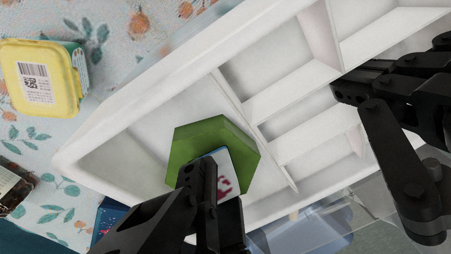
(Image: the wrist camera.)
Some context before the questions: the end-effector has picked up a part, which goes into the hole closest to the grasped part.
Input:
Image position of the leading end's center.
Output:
(212, 169)

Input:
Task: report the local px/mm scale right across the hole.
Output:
1.4

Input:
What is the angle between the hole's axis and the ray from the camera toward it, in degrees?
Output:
40

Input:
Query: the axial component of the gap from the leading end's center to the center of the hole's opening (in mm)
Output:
1

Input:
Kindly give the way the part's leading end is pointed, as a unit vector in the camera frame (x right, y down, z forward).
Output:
[-0.11, -0.48, 0.87]

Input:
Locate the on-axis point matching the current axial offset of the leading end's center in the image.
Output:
(212, 172)

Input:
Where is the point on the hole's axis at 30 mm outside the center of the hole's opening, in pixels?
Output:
(214, 202)

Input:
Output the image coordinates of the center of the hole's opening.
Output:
(212, 170)

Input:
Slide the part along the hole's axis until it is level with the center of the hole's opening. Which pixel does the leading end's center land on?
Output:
(212, 168)

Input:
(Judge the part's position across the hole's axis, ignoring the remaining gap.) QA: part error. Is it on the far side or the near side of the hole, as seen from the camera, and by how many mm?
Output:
Near side, 2 mm
